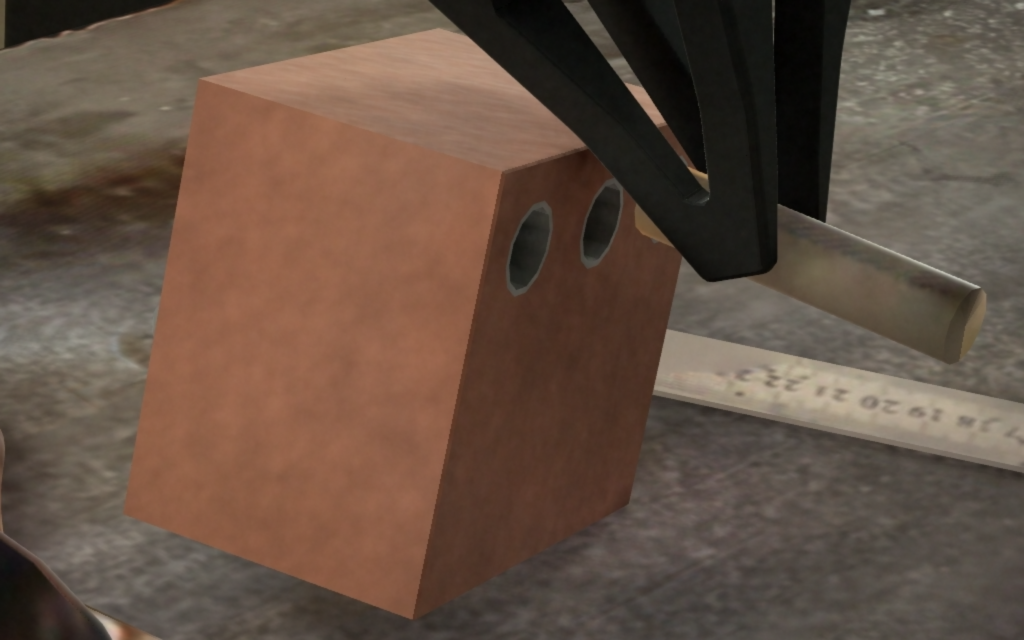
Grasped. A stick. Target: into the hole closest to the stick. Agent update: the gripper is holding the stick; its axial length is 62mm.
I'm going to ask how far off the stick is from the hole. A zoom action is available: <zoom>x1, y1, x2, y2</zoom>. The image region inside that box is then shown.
<zoom>480, 0, 890, 410</zoom>
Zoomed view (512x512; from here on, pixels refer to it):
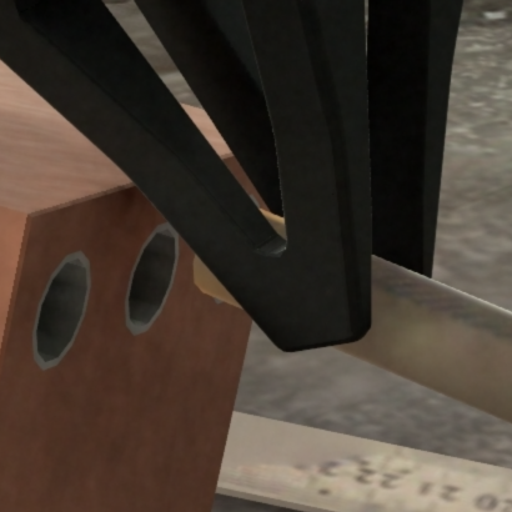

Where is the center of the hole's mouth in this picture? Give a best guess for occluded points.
[152, 277]

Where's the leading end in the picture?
[221, 245]

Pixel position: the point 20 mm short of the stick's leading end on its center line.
[341, 295]

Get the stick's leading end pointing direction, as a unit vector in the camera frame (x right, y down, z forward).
[-0.81, -0.36, 0.47]

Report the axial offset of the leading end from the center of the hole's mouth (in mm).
9.8

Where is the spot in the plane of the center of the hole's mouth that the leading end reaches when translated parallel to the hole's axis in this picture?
[158, 226]

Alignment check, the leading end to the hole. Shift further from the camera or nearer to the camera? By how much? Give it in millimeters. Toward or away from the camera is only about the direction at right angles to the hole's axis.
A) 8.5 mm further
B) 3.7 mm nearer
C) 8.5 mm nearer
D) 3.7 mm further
D

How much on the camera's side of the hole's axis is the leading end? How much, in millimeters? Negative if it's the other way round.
+3.7

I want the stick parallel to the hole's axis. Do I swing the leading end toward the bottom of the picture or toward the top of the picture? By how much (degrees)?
5 degrees down

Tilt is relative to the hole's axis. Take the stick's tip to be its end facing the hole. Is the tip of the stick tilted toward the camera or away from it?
away

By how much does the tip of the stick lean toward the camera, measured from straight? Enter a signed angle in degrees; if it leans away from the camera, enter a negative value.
-7°

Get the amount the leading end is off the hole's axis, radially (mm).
8.0
